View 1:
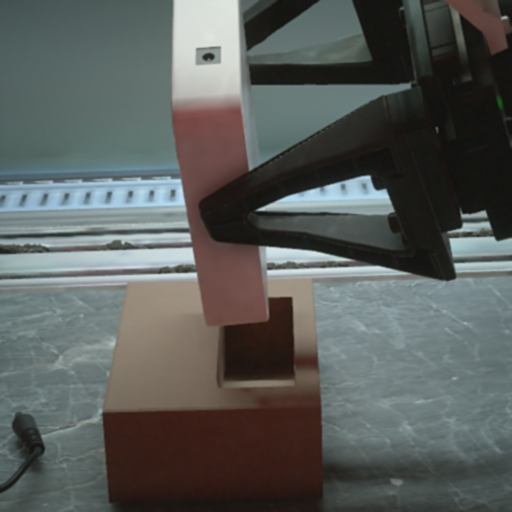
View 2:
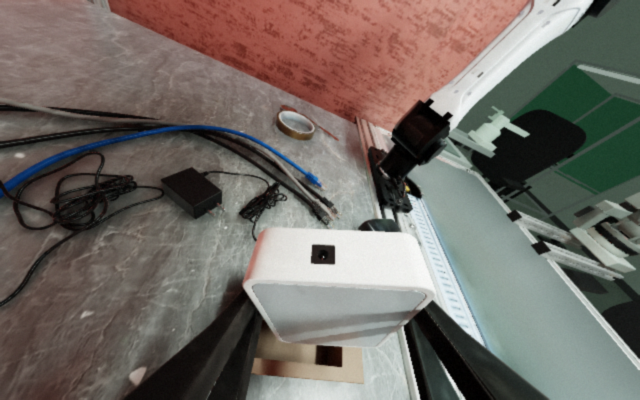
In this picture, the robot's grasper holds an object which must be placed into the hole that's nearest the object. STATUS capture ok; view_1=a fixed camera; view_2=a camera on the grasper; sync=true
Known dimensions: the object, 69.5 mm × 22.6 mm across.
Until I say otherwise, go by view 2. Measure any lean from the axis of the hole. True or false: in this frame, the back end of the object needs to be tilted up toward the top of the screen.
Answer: False
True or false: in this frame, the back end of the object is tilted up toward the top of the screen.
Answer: True
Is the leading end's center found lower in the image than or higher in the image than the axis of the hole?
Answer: Higher
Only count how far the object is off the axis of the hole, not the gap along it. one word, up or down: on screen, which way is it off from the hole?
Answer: up
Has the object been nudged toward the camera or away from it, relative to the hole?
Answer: Away from it
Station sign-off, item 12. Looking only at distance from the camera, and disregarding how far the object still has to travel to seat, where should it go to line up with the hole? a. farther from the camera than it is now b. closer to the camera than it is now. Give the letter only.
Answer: b
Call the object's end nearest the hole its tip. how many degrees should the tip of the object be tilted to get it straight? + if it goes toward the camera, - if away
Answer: +20°
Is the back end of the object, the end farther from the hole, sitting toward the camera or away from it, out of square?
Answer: Toward the camera
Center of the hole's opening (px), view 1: (256, 339)
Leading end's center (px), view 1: (236, 264)
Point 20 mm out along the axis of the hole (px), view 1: (254, 289)
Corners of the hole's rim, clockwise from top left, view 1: (220, 298), (292, 296), (296, 386), (215, 388)
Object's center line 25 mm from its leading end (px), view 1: (230, 216)
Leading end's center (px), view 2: (328, 327)
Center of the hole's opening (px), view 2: (300, 339)
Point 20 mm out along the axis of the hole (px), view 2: (309, 336)
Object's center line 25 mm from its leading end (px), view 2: (329, 317)
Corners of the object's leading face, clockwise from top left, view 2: (290, 308), (367, 312), (372, 348), (285, 343)
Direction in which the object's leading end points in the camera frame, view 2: [0.00, 0.73, 0.68]
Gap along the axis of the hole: 24 mm
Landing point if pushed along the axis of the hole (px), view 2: (316, 331)
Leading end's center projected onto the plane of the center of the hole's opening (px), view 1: (239, 324)
